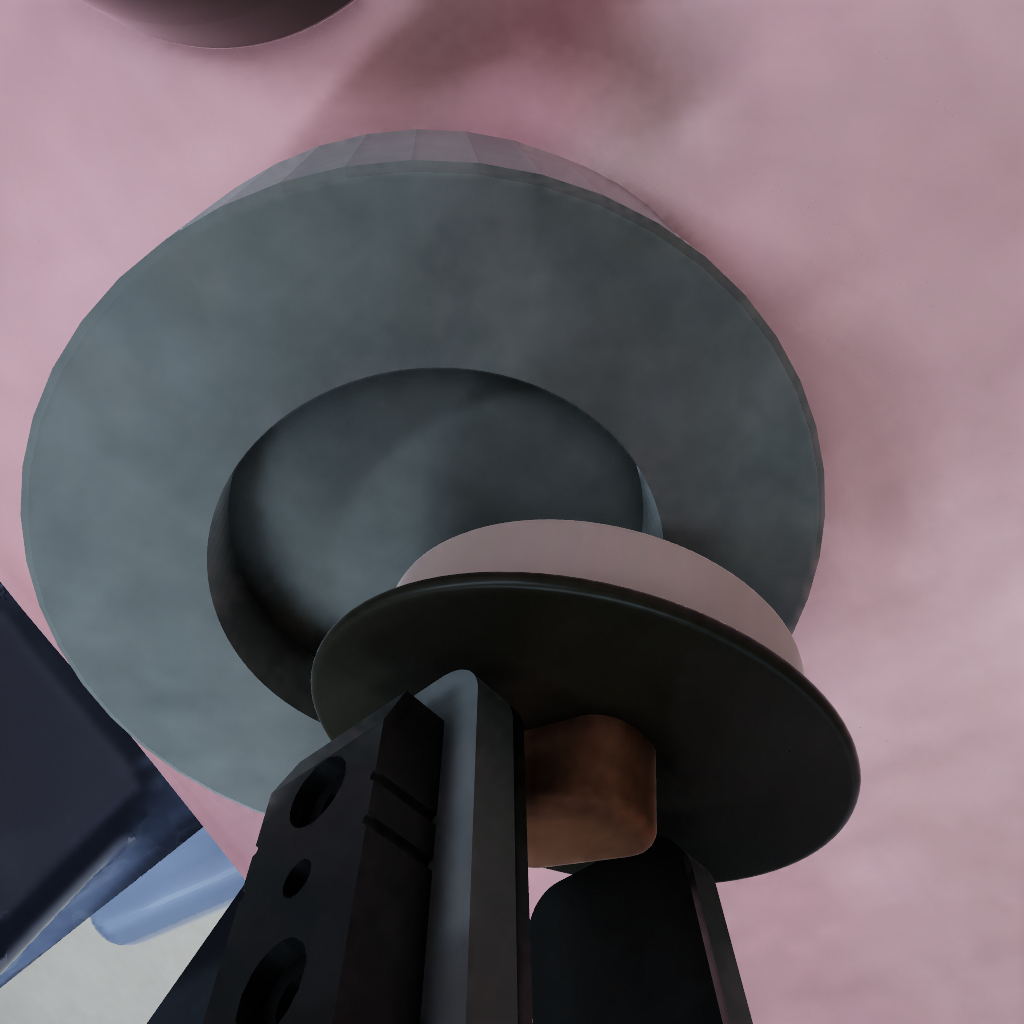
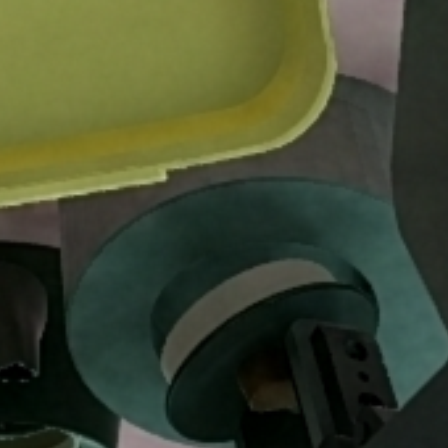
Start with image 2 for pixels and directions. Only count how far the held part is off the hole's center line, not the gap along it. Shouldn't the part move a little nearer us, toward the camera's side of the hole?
No
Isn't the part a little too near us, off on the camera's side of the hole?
Yes
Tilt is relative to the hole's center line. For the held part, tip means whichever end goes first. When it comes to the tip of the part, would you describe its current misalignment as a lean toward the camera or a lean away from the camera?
Toward
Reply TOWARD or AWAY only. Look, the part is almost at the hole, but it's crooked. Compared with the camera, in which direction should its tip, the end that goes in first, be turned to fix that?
AWAY
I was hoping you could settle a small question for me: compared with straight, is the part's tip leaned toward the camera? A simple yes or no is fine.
Yes
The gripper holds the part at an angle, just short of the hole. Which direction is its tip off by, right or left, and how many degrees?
Left, 20 degrees
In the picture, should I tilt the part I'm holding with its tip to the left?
No
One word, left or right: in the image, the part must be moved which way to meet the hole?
right
